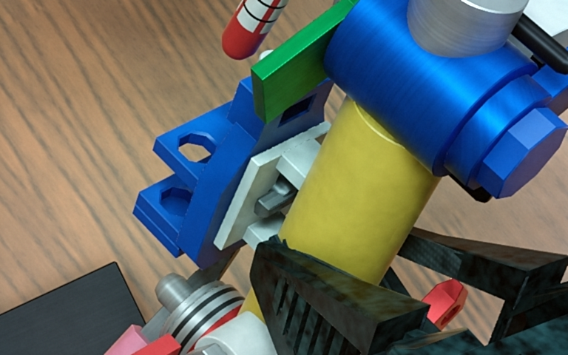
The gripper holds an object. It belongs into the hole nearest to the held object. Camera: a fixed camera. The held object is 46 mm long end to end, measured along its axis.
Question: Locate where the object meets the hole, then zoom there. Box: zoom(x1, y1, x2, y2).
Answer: zoom(120, 0, 400, 280)
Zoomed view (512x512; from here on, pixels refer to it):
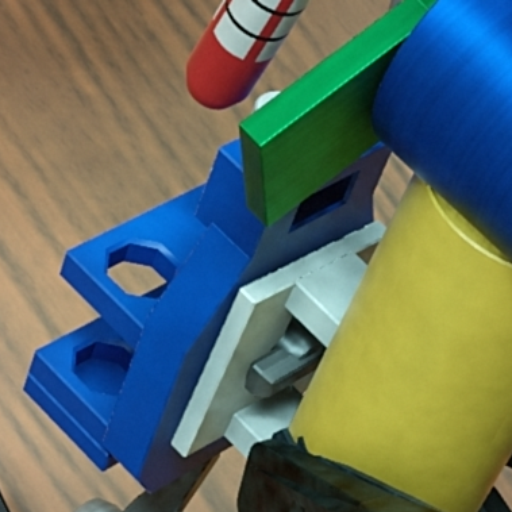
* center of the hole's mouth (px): x=143, y=268
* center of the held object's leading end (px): x=210, y=89
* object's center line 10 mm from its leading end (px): x=240, y=42
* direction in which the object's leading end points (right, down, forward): [-0.40, 0.52, 0.75]
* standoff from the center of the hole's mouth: 34.1 mm
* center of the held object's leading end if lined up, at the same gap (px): x=209, y=89
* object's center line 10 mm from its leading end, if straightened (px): x=231, y=32
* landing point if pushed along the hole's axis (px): x=143, y=268
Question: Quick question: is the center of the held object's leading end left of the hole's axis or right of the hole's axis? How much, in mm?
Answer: 0.1 mm right
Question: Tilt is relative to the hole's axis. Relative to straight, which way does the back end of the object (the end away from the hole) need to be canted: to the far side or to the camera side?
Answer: Far side
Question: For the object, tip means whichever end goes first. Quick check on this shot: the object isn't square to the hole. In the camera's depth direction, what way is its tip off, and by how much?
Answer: Away from the camera, 6°
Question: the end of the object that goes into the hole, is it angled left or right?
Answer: left
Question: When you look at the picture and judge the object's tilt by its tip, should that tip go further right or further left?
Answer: The tip should go further right.
